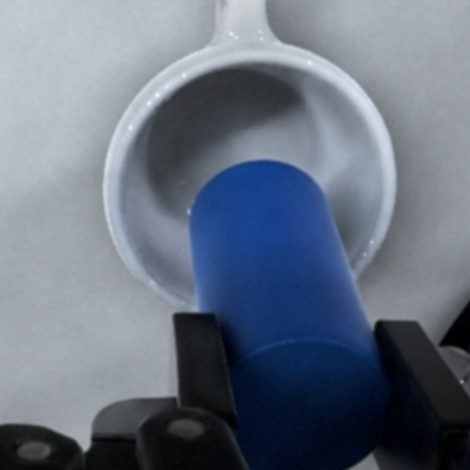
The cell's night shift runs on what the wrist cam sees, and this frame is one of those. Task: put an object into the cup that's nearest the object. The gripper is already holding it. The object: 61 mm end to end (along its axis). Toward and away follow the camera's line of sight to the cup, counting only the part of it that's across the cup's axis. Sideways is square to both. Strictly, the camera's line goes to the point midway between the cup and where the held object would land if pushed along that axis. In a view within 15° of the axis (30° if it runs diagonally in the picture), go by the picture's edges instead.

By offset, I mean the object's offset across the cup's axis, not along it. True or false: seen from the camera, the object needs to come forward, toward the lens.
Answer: True

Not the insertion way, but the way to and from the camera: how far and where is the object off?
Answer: 3.6 mm too far from the camera

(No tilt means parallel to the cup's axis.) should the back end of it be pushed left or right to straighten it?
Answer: right

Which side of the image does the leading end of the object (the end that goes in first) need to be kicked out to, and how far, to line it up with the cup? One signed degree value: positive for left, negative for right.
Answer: 7°

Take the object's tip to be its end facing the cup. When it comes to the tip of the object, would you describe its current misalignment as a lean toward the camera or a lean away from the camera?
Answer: Toward

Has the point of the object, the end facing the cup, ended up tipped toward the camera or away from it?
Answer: Toward the camera
